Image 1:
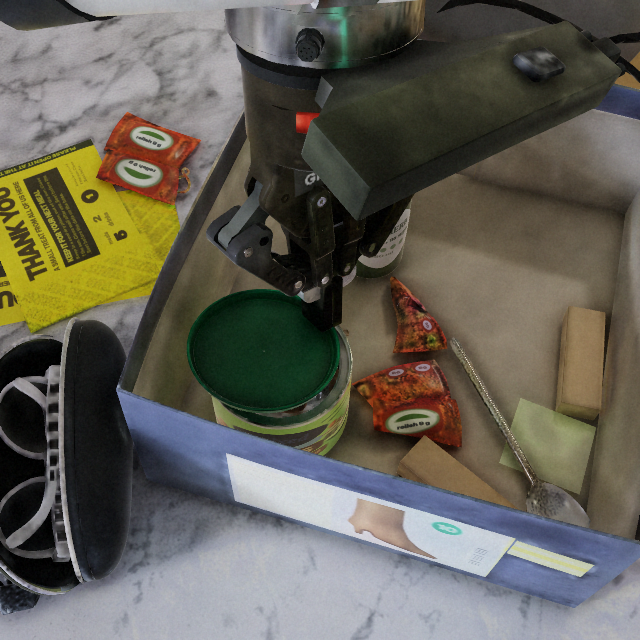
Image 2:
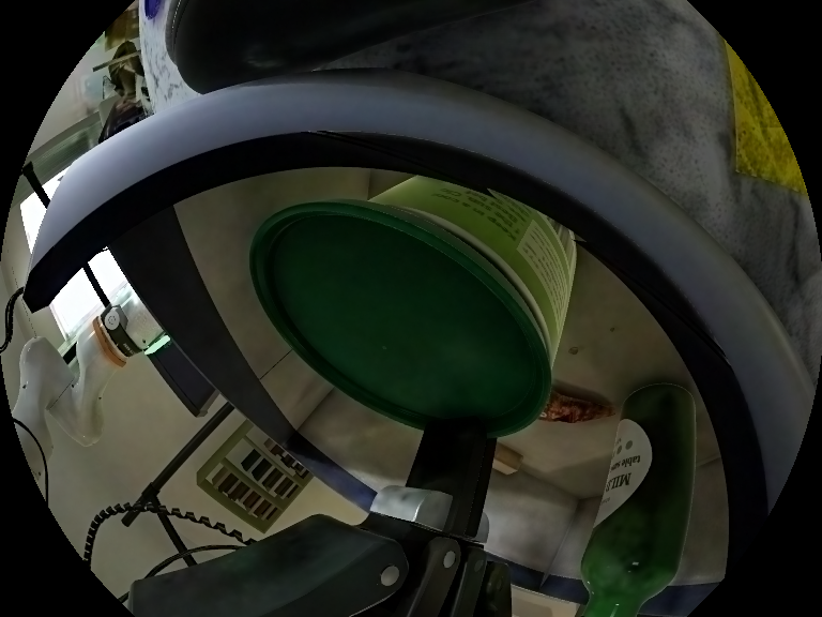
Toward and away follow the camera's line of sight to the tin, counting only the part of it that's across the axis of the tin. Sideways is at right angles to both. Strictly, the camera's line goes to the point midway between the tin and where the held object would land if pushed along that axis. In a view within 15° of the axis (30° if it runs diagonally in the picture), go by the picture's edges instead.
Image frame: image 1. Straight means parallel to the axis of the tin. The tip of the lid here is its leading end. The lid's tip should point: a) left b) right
b

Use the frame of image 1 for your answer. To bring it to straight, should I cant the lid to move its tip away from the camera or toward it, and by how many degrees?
Tip away from the camera, 7°

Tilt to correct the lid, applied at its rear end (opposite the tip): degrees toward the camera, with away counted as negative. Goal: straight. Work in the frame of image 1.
7°

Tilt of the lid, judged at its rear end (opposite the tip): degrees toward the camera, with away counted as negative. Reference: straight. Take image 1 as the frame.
-7°

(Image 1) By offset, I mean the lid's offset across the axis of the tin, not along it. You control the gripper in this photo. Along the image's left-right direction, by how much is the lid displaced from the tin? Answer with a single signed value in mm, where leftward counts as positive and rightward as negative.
+8.9 mm

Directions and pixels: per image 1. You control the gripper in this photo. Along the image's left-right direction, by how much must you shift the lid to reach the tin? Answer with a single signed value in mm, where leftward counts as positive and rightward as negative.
-8.9 mm
